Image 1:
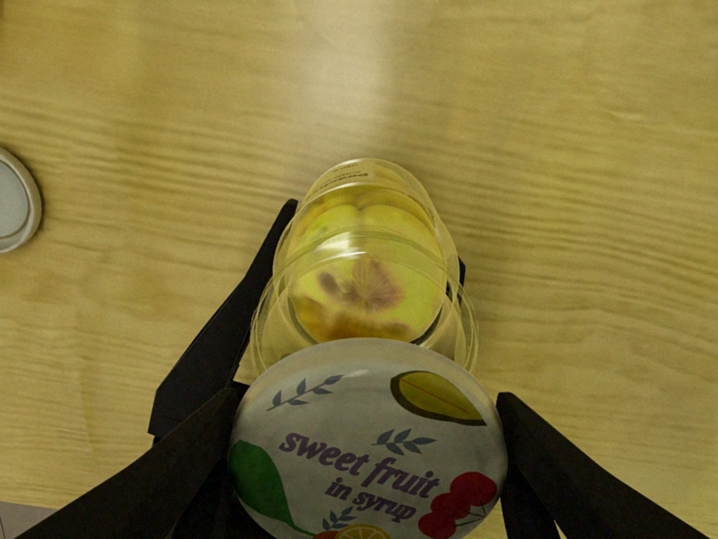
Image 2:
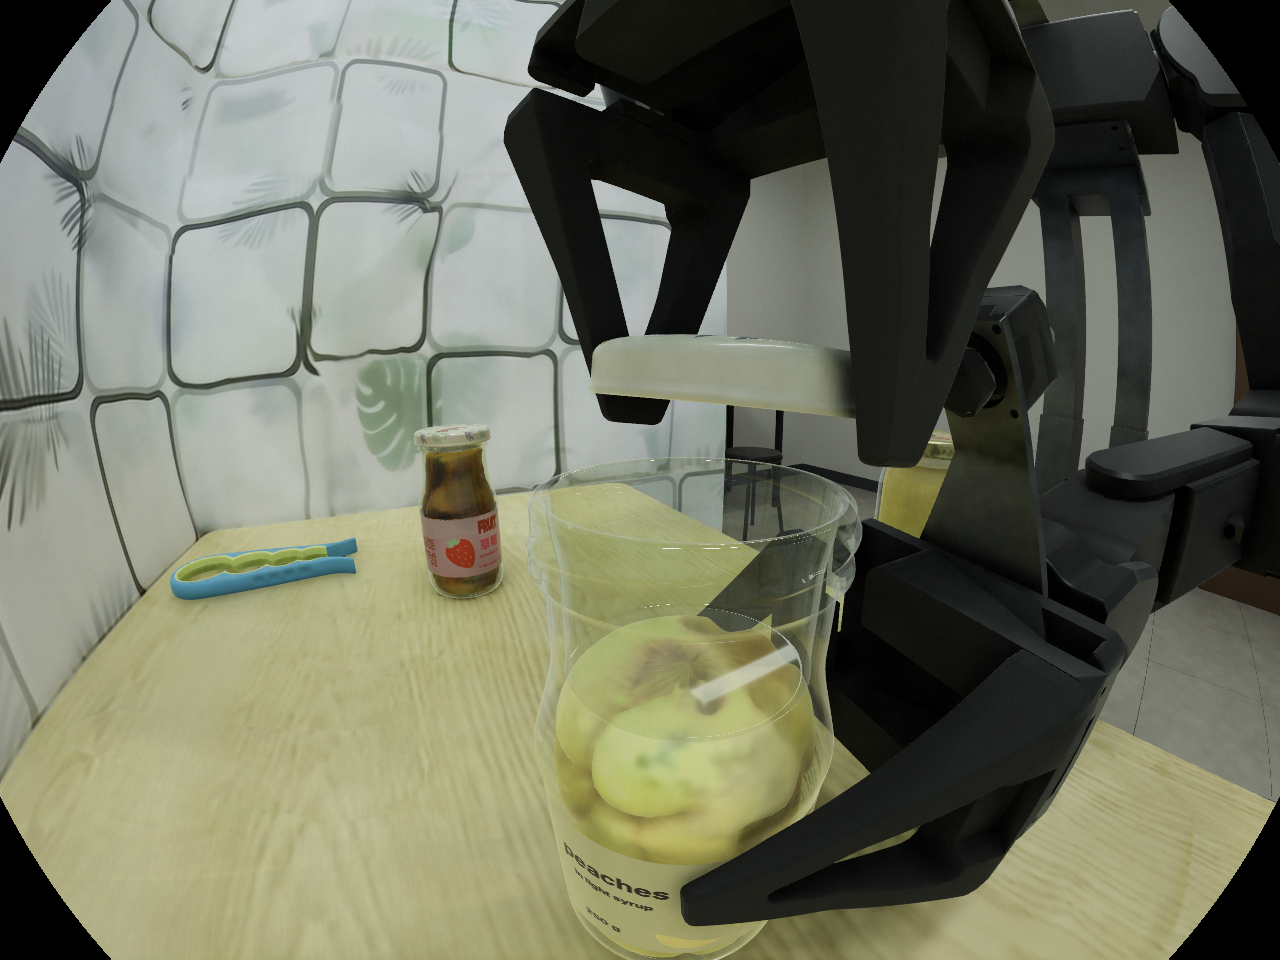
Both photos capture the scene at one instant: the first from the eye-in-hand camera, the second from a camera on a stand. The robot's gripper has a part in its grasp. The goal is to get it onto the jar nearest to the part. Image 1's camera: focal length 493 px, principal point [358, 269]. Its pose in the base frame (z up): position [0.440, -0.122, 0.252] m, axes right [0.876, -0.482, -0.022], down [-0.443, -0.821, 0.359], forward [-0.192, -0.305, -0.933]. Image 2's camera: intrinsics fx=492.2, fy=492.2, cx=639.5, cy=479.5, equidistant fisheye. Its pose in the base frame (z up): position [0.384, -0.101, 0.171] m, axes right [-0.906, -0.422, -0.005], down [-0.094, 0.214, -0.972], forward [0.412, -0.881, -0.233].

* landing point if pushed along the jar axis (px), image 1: [367, 411]
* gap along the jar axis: 0.0127 m
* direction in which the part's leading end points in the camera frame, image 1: [0.02, -0.45, 0.89]
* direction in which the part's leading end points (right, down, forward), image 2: [-0.07, 0.98, 0.18]
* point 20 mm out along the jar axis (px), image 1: [361, 410]
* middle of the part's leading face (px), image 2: [752, 405]
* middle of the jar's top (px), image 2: [693, 486]
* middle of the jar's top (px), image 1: [363, 357]
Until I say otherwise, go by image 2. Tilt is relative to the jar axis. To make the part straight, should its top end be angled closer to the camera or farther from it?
It should be angled closer to the camera.
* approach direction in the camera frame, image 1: [0.02, -0.36, 0.93]
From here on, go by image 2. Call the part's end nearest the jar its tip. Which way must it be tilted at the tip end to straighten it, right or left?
right
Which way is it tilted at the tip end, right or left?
left
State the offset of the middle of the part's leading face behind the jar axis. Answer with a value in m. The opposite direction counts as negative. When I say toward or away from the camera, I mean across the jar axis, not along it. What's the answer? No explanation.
0.0117
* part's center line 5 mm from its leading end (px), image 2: [754, 377]
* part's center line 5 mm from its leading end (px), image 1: [366, 465]
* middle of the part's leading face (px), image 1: [366, 447]
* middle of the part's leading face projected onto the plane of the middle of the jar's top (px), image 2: [750, 473]
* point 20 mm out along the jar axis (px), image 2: [695, 363]
